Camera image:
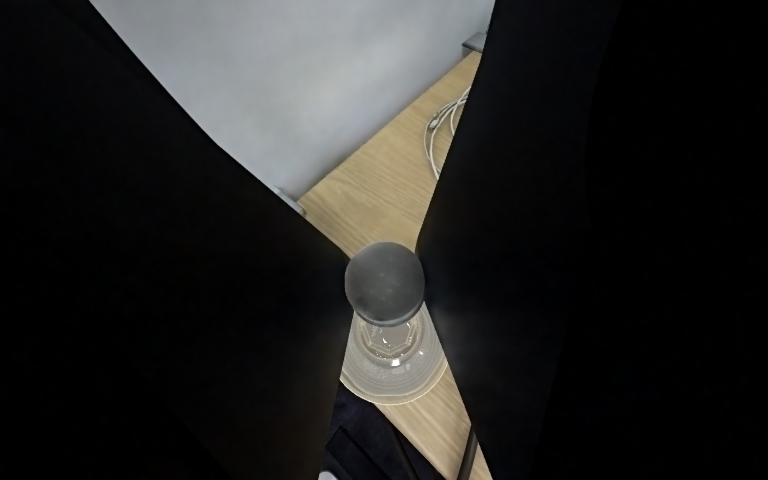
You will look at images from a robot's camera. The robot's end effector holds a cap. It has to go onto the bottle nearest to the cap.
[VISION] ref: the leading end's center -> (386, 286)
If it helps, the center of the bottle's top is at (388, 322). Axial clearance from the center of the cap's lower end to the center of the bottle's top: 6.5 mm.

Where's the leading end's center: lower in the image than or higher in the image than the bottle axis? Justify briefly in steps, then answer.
Leading end at (386, 286), bottle at (388, 322)
Gap along the axis ≈ 6.5 mm
Pushed straight on, it lands at (386, 289)
Its miss has a component of 32.7 px toward the top of the picture
Scale that way ≈ 2.67 px/mm
Offset = 32.7 / 2.67 = 12.2 mm
Final answer: higher
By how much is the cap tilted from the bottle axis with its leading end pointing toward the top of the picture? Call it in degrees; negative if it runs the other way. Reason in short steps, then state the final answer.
Leading end at (386, 286)
10 mm back along its center line: (384, 279)
If it were straight, that would be at (386, 279)
The difference has a component of 0.1 px toward the top of the picture
At about 2.97 px/mm, that's 0.1 / 2.97 = 0.0 mm
Its tail end leans asin(0.0 / 10) = 0° that way
Final answer: 0
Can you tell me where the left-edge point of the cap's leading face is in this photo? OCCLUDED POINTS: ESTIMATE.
(348, 286)
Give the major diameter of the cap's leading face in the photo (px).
78 px
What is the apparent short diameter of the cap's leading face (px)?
77 px
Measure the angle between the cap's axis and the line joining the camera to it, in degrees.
14°
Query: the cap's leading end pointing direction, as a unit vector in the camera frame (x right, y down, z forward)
[0.09, 0.41, 0.91]
